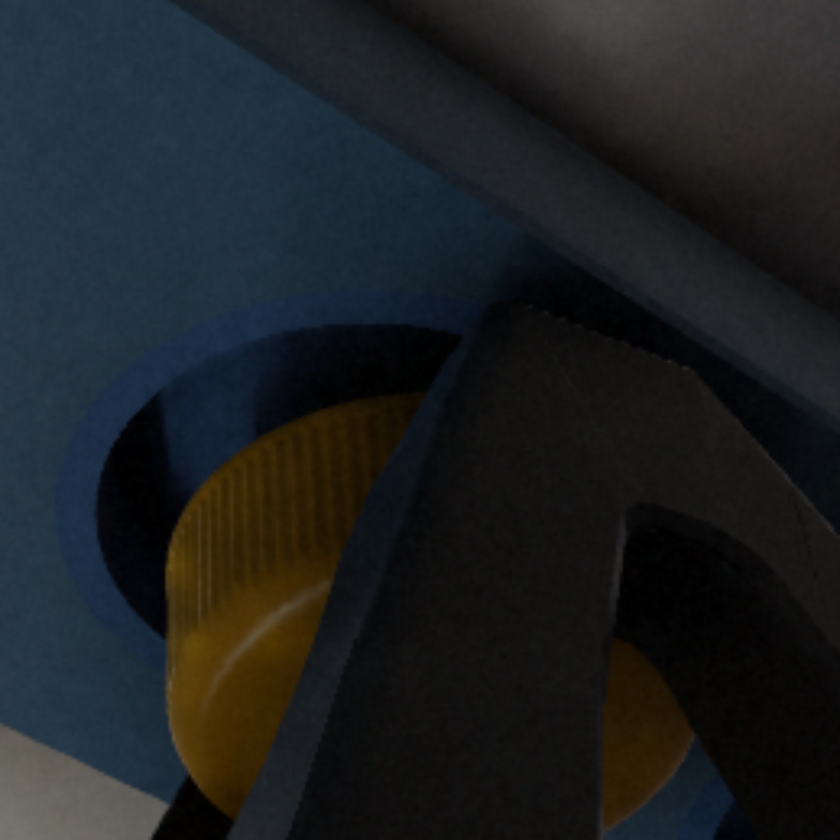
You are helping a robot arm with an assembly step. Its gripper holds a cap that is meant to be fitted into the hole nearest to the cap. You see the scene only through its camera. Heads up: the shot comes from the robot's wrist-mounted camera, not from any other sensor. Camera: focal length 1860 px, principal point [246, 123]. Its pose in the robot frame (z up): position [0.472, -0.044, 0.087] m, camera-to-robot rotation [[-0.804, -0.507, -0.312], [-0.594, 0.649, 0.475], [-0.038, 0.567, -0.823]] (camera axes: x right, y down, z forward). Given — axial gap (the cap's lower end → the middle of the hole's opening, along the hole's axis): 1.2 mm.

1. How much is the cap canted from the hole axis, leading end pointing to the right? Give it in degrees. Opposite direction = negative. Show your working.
Leading end at [422, 573]
10 mm back along its center line: [435, 718]
If it were straight, that would be at [429, 715]
The difference has a component of 6.4 px to the right
At about 18.58 px/mm, that's 6.4 / 18.58 = 0.3 mm
Its back end leans asin(0.3 / 10) = 2° that way, so its leading end points to the left
Final answer: -2
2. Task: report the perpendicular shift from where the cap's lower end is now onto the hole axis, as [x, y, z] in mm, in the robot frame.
[4.1, 0.2, 0.0]
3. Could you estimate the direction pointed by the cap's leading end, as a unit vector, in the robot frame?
[0.05, 0.00, -1.00]
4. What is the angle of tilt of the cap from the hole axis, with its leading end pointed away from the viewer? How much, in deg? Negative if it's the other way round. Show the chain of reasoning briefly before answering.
If it were straight, the cap would be seen about 48° from end-on
It's seen about 50° from end-on
Its back end leans 50 - 48 = 2° away from the viewer, so its leading end points toward the viewer
Final answer: -2
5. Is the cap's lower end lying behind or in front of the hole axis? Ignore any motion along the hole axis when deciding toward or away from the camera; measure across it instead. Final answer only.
behind
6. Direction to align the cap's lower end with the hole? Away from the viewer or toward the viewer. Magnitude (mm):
2.5 mm toward
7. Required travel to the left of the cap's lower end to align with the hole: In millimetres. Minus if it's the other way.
+3.2
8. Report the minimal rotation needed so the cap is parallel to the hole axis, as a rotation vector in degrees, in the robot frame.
[0, 3, 0]
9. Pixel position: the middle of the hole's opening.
[364, 529]
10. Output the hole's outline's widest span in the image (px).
542
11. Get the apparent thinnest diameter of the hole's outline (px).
378
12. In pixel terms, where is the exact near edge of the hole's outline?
[354, 323]
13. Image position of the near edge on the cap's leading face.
[418, 389]
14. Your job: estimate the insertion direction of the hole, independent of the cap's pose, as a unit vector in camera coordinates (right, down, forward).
[0.04, -0.57, 0.82]
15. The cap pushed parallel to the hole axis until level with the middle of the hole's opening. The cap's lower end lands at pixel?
[421, 557]
